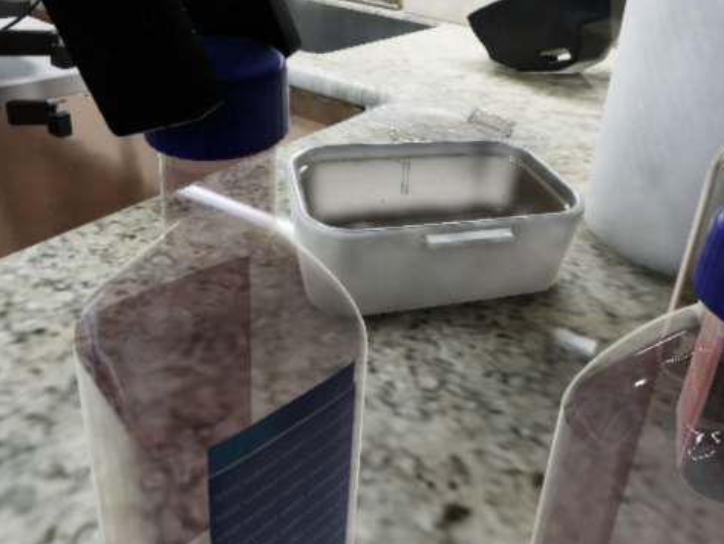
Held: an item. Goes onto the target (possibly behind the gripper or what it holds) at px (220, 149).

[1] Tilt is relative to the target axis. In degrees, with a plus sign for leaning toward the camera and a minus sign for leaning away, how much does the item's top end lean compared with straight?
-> +6°
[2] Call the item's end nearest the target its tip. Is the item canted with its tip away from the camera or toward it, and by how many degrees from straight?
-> Tip away from the camera, 6°
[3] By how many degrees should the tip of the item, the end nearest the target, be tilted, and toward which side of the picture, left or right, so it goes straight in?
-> 2° to the left
